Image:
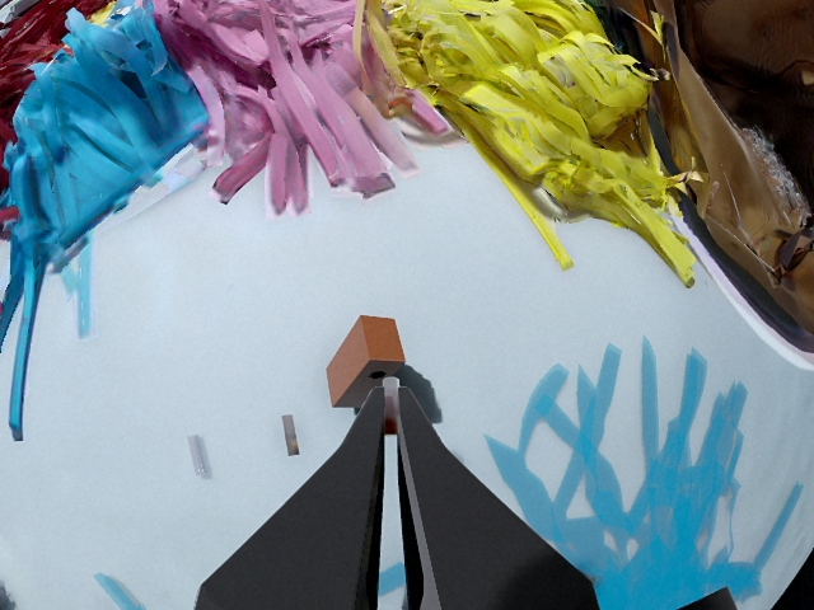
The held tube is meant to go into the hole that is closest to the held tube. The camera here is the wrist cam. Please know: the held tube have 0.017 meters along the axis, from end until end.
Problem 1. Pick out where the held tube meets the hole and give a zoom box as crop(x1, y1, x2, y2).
crop(300, 350, 440, 490)
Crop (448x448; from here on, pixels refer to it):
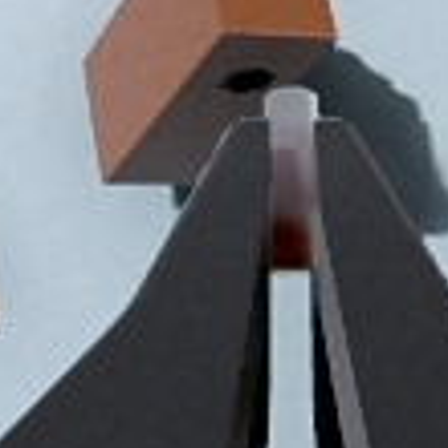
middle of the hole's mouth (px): [247, 81]
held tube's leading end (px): [291, 97]
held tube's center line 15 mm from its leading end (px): [291, 249]
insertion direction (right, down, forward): [-0.23, -0.79, 0.57]
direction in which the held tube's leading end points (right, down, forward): [-0.02, -0.81, 0.59]
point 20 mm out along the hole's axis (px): [291, 270]
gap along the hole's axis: 4.9 mm
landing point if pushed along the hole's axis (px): [280, 52]
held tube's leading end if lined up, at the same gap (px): [257, 125]
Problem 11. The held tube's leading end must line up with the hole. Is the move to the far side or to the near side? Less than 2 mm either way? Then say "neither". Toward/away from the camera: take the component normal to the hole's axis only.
far side
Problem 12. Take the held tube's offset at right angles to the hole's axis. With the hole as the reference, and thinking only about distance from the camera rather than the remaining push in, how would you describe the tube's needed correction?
Further from the camera
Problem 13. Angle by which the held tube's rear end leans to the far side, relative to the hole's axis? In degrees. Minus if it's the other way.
-1
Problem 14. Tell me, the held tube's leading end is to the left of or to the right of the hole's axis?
right
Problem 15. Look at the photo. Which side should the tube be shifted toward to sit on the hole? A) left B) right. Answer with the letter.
A
